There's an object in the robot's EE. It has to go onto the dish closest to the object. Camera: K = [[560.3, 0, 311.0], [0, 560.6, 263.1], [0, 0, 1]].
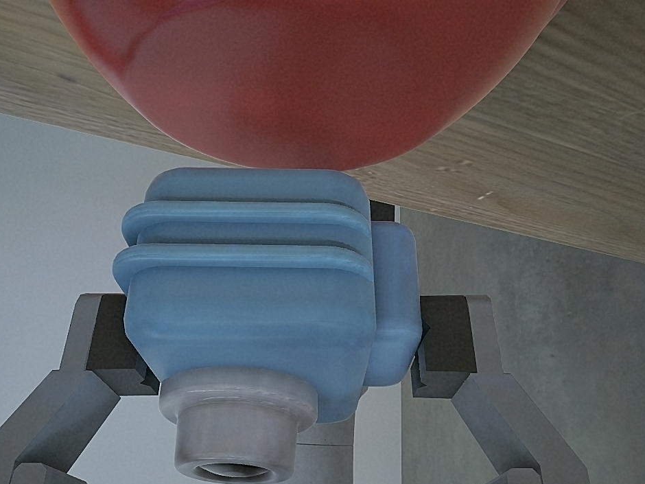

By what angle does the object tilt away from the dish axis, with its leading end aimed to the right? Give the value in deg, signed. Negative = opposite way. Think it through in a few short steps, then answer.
Leading end at [266, 243]
50 mm back along its center line: [253, 460]
If it were straight, that would be at [249, 464]
The difference has a component of 3.8 px to the right
At about 4.9 px/mm, that's 3.8 / 4.9 = 0.8 mm
Its back end leans asin(0.8 / 50) = 1° that way, so its leading end points to the left
Answer: -1
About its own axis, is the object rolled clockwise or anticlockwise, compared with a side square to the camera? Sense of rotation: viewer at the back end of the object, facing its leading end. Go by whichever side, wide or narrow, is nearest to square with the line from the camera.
Anticlockwise
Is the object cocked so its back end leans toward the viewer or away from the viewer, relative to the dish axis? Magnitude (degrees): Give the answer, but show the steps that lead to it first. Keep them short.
If it were straight, the object would be seen about 72° from end-on
It's seen about 58° from end-on
Its back end leans 72 - 58 = 14° toward the viewer, so its leading end points away from the viewer
Answer: Toward, 14°
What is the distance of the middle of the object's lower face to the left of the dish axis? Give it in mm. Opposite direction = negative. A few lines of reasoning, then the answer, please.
Leading end at [266, 243], dish at [289, 108]
Gap along the axis ≈ 41.9 mm
Pushed straight on, it lands at [278, 89]
Its miss has a component of 11.9 px to the left
Scale that way ≈ 3.75 px/mm
Offset = 11.9 / 3.75 = 3.2 mm
Answer: 3.2
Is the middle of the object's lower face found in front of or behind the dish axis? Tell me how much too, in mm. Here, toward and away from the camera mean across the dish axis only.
In front, 8.5 mm
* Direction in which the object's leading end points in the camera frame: [0.01, -0.86, 0.50]
